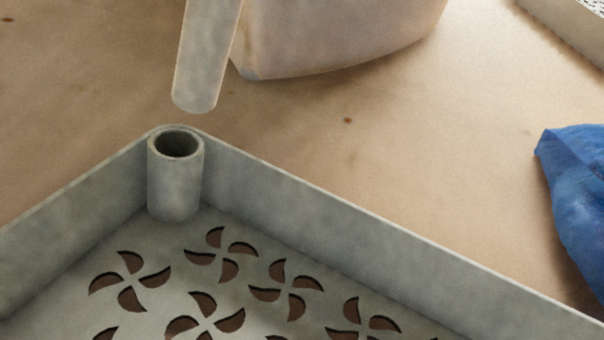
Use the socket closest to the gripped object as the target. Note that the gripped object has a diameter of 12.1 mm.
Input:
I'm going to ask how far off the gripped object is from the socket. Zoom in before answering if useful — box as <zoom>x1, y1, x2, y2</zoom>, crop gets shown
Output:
<zoom>50, 0, 300, 250</zoom>
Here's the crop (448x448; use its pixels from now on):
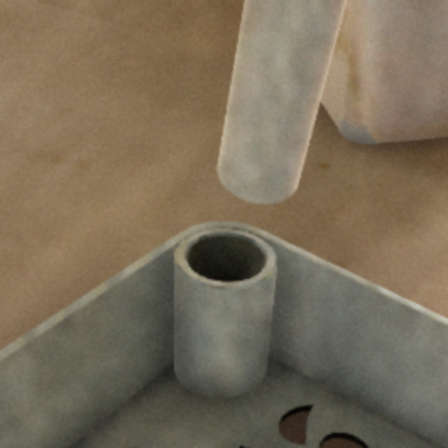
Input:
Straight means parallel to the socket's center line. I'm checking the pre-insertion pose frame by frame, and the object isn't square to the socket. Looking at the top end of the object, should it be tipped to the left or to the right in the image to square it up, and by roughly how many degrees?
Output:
To the left, about 5.4°
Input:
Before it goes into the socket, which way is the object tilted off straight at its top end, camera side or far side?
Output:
Camera side
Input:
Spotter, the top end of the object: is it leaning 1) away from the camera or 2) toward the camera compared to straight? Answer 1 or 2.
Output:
2
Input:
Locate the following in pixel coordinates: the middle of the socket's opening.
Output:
(226, 256)
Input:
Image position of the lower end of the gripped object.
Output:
(258, 175)
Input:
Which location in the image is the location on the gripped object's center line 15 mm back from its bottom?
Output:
(274, 100)
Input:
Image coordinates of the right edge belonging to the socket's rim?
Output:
(265, 259)
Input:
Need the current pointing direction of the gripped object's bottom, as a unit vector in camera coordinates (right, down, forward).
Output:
[-0.31, 0.60, 0.74]
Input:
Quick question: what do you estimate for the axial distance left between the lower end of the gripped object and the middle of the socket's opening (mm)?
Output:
15.3 mm
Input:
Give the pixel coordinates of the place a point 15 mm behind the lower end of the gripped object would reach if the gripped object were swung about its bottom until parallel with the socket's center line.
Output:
(264, 85)
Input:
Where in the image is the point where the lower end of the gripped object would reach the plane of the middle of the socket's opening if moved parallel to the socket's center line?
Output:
(252, 255)
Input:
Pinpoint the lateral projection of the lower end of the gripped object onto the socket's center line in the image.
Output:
(230, 175)
